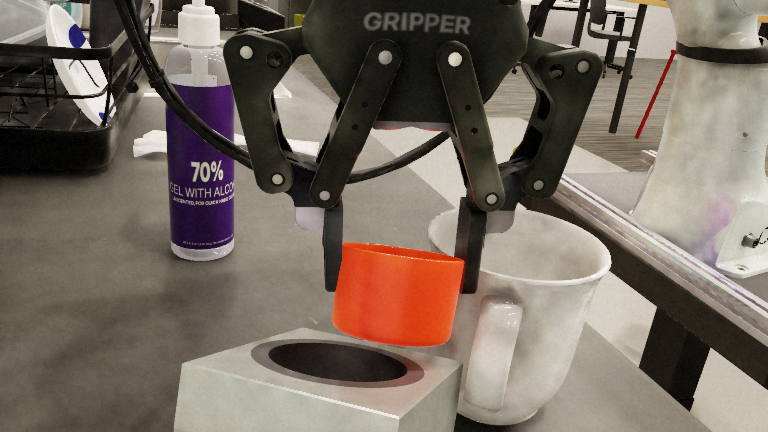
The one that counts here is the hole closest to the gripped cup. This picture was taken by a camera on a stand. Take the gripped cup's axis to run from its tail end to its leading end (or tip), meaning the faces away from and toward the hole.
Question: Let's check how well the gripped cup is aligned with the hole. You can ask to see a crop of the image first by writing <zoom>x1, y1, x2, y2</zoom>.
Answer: <zoom>170, 2, 600, 432</zoom>
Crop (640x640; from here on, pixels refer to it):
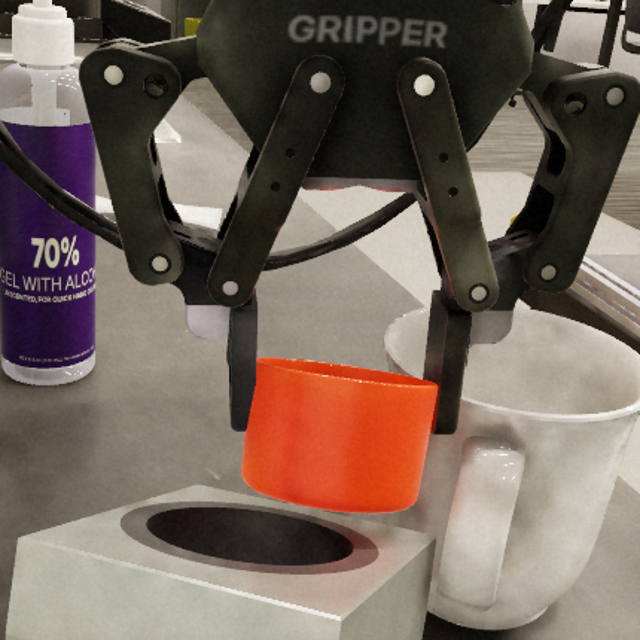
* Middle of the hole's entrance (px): (250, 533)

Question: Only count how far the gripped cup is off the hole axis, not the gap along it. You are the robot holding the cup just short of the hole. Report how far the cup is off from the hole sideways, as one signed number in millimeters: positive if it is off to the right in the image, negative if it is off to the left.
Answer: +20 mm

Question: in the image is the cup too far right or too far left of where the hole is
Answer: too far right
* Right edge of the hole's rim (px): (353, 547)

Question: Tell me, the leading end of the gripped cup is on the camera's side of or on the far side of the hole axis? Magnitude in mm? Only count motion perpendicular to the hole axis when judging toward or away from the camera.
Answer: 15 mm to the far side

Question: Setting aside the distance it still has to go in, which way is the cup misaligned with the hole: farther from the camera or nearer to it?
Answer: Farther
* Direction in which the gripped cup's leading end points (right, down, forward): [-0.14, 0.99, 0.02]

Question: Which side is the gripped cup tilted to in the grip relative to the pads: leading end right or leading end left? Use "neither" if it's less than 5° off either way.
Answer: Left
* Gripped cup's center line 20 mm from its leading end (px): (337, 423)
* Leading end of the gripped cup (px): (328, 493)
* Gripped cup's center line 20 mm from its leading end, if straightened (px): (337, 423)
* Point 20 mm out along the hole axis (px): (260, 460)

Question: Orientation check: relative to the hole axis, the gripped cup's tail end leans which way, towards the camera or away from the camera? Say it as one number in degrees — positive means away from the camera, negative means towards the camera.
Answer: -0.2
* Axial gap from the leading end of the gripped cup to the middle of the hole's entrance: 11 mm
